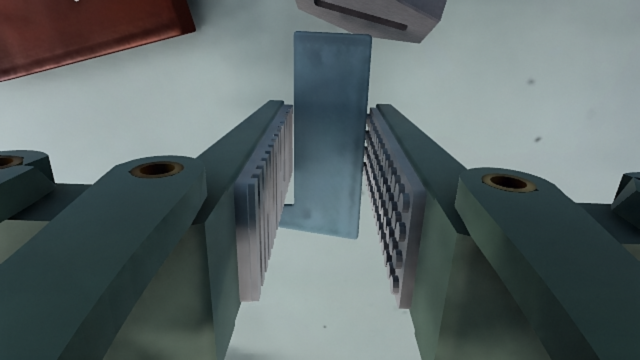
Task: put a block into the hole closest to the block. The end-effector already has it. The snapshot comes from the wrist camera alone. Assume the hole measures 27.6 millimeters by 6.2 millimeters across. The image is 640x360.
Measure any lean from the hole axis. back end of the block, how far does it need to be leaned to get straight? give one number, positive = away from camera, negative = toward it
-13°
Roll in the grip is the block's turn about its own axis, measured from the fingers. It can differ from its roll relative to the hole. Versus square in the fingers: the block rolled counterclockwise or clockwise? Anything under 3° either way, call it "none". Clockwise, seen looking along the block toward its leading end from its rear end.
counterclockwise
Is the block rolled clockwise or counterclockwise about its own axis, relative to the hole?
counterclockwise
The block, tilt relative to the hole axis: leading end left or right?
left
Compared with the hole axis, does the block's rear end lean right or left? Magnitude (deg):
12° right
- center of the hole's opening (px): (360, 15)
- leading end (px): (332, 31)
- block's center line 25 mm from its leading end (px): (326, 118)
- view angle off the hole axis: 74°
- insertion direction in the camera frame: [0.28, -0.95, -0.13]
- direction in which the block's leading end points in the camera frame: [0.07, -0.93, -0.36]
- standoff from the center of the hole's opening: 7 mm
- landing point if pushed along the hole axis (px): (339, 8)
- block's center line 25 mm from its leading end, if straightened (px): (308, 117)
